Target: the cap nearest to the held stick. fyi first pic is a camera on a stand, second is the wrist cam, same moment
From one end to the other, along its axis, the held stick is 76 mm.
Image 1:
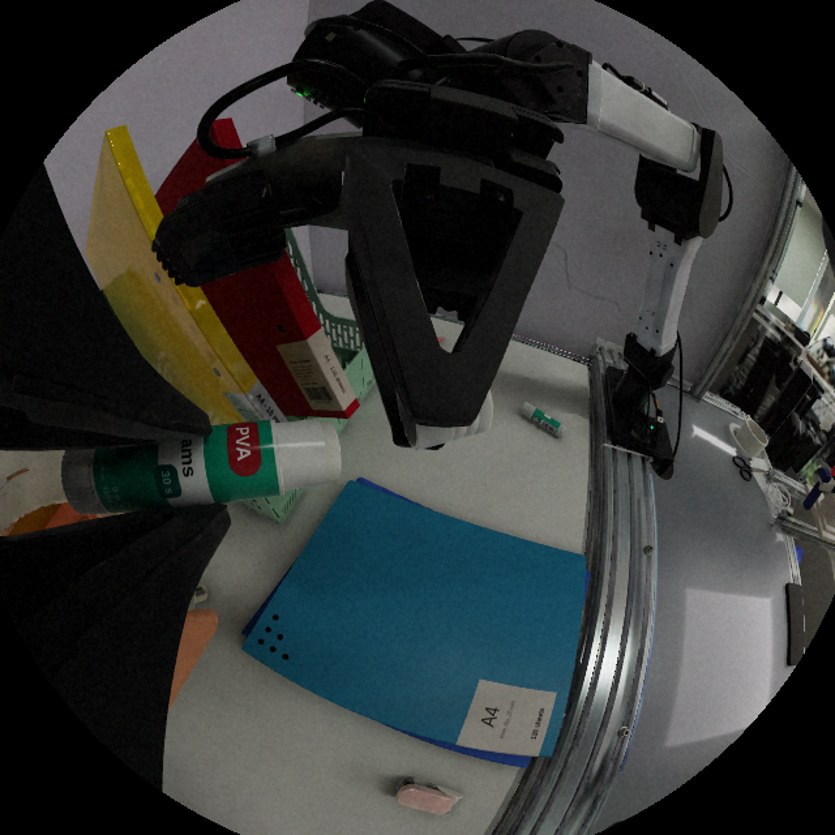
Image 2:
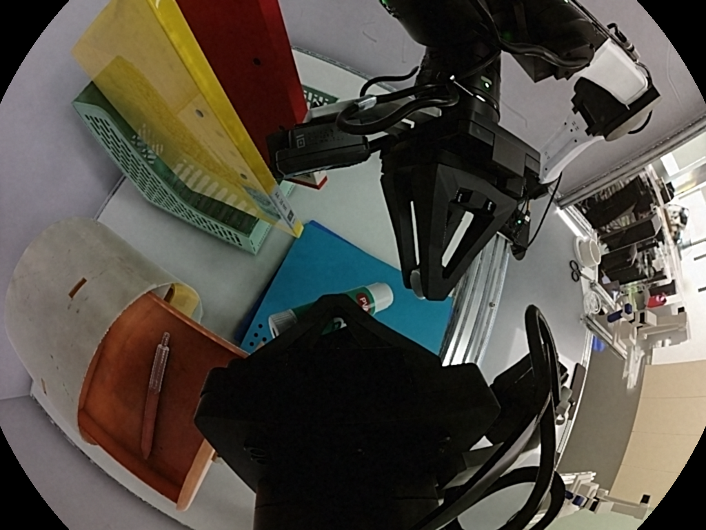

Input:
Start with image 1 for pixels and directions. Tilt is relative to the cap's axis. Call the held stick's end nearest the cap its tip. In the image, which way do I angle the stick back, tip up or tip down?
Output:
Tip up
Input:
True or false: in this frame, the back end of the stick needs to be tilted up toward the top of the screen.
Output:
False
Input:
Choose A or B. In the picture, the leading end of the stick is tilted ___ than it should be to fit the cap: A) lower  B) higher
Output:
A
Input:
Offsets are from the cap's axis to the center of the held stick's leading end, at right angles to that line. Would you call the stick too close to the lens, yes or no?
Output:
No
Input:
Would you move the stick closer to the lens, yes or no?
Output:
Yes
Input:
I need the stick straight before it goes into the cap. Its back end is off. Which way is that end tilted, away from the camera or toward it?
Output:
Toward the camera.
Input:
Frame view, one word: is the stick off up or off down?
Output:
down
